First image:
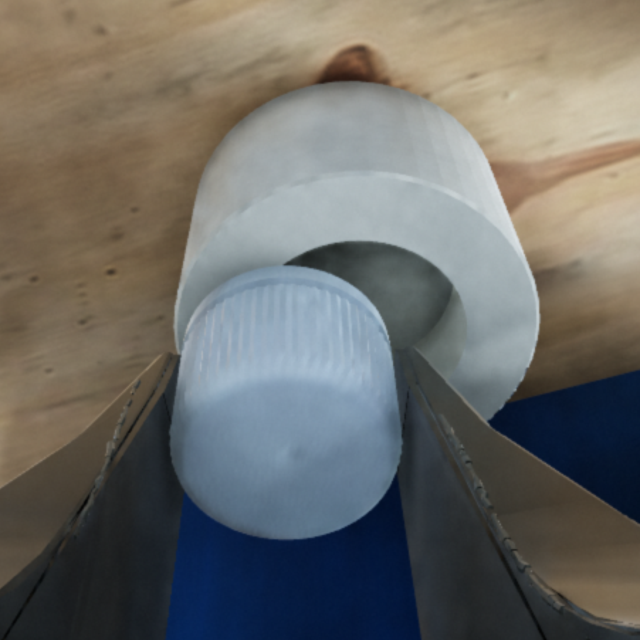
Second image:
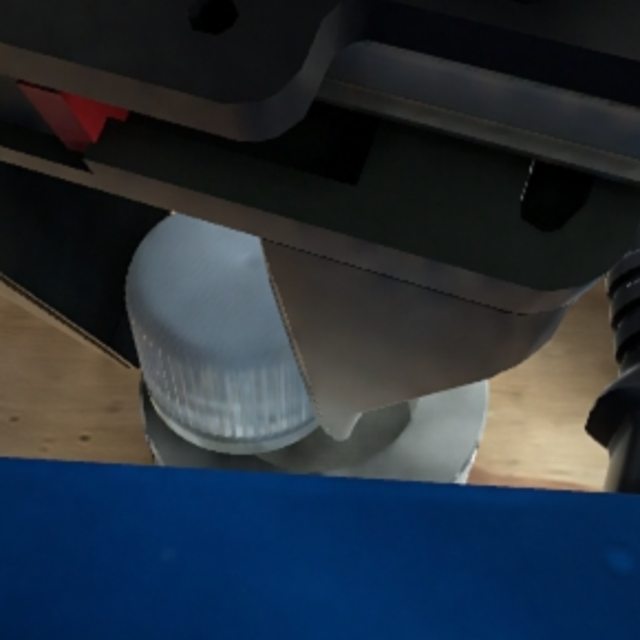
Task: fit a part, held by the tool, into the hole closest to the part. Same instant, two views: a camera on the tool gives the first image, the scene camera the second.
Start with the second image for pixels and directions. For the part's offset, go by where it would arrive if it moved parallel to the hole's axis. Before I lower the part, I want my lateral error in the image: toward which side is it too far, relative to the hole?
The left.

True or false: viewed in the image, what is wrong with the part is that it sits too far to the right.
False

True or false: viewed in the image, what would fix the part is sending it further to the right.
True

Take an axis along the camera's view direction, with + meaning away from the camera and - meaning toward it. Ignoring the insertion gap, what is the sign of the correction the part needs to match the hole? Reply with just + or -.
-

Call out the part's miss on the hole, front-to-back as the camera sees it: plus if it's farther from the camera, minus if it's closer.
+2.1 mm

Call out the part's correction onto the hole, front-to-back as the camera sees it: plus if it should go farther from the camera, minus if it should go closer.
-2.1 mm
